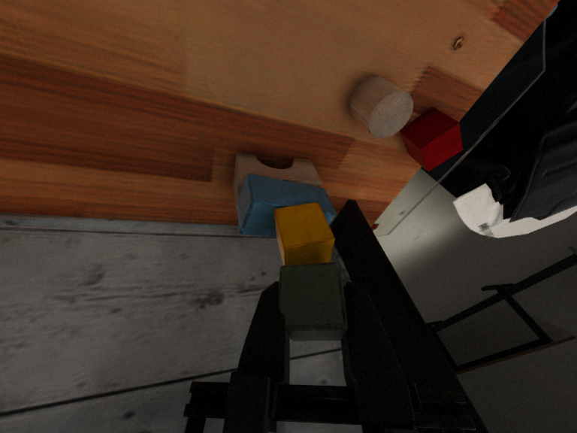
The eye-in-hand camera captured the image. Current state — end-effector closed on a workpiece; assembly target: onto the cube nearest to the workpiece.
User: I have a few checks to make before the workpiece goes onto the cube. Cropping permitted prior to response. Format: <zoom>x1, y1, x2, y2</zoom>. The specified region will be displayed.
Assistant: <zoom>230, 190, 400, 360</zoom>
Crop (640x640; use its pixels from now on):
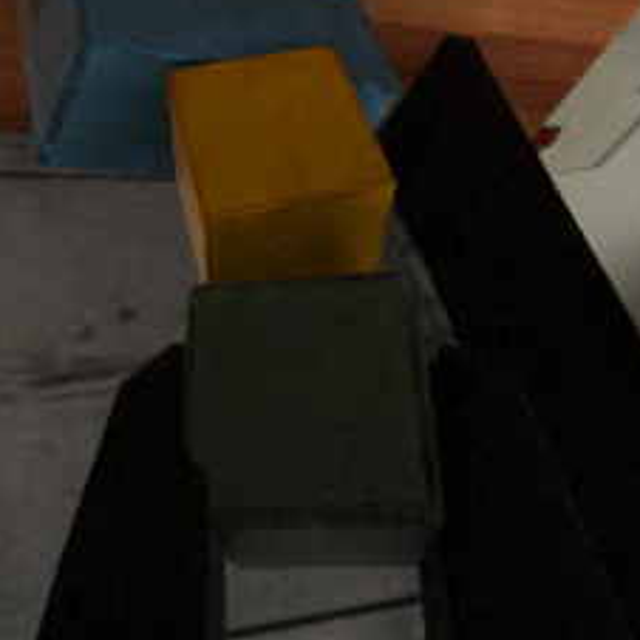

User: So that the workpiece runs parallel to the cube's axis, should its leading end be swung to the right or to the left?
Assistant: Left

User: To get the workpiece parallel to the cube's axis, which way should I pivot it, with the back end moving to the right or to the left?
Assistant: Right

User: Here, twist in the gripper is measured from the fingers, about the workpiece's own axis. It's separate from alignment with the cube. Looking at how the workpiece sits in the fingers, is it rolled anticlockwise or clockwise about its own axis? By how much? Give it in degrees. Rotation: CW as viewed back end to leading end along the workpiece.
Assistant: Anticlockwise, 8°

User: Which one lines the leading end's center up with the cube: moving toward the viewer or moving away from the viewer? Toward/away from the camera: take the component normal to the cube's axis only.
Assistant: Away

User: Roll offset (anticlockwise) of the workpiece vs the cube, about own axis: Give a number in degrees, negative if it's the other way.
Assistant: 12

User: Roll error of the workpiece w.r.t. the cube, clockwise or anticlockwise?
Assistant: Anticlockwise

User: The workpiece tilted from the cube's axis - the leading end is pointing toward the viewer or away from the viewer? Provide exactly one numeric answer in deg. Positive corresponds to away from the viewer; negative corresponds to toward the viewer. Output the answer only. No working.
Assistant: -2
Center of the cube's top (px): (298, 256)
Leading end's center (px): (313, 319)
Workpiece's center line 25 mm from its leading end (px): (321, 516)
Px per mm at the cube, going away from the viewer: 3.4
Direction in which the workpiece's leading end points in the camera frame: [0.03, -0.80, 0.60]
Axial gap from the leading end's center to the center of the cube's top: 11.1 mm
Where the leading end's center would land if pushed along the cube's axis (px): (291, 252)
